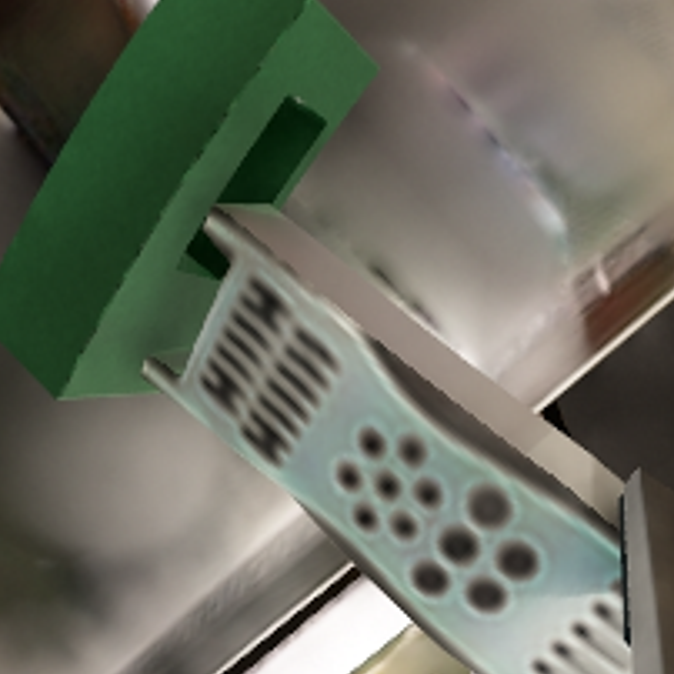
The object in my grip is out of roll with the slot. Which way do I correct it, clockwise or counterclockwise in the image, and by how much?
Clockwise, by 15°.
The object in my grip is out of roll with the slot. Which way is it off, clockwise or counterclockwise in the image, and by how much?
Counterclockwise, by 15°.
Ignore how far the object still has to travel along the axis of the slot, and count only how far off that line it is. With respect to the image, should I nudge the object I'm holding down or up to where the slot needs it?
up
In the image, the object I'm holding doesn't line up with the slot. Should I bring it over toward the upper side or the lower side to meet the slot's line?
upper
